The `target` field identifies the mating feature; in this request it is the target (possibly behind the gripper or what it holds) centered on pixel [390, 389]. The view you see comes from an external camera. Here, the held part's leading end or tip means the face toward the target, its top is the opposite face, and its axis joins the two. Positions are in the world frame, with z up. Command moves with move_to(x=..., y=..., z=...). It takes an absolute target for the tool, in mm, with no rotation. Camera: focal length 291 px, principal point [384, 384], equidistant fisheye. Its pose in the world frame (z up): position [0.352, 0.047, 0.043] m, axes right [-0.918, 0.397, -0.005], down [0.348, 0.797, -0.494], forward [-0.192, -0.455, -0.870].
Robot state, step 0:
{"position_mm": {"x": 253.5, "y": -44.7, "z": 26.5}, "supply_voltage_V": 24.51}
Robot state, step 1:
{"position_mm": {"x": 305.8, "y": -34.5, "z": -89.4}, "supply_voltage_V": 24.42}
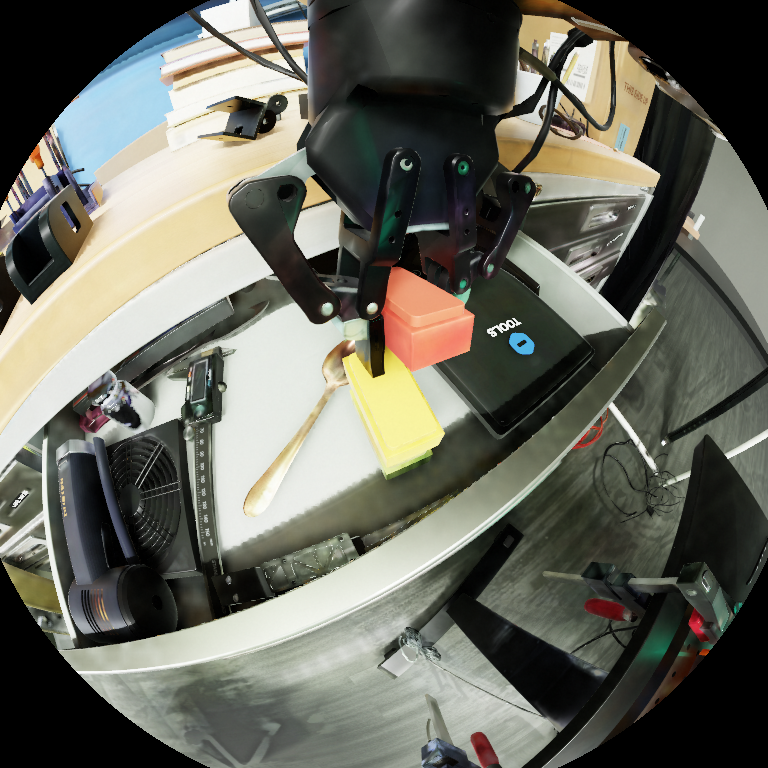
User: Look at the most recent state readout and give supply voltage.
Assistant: 24.42 V
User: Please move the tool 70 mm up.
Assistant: move_to(x=305.8, y=-34.5, z=-19.4)
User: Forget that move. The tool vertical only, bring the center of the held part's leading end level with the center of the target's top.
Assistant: move_to(x=305.8, y=-34.5, z=-106.2)
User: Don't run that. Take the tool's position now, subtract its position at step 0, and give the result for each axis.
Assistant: {"x": 52.3, "y": 10.2, "z": -115.9}
